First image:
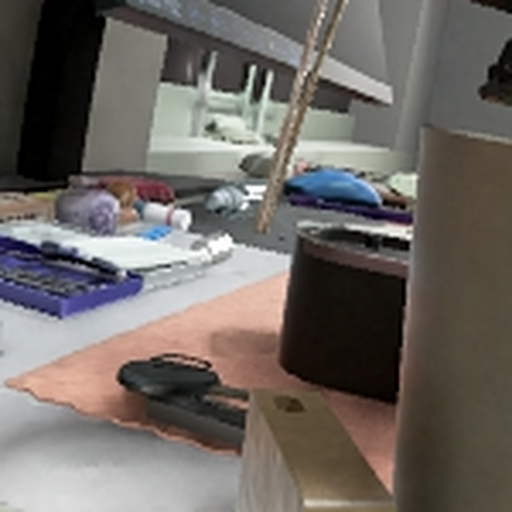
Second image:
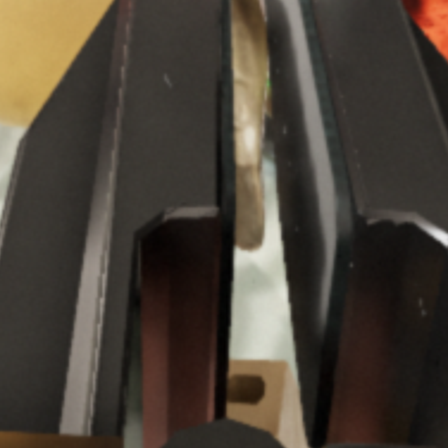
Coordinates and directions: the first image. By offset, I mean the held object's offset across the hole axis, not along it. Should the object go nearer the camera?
Yes
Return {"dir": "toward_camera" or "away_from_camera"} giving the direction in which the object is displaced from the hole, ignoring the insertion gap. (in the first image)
{"dir": "away_from_camera"}
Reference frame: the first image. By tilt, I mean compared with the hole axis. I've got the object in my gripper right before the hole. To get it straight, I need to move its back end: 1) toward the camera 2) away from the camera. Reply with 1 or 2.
1
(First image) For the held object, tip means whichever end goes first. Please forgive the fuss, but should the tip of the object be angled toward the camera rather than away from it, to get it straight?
No
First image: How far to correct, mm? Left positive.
-9.4 mm
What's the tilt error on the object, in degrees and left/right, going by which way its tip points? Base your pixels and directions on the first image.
6° left
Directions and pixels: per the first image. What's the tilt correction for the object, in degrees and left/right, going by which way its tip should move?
6° right
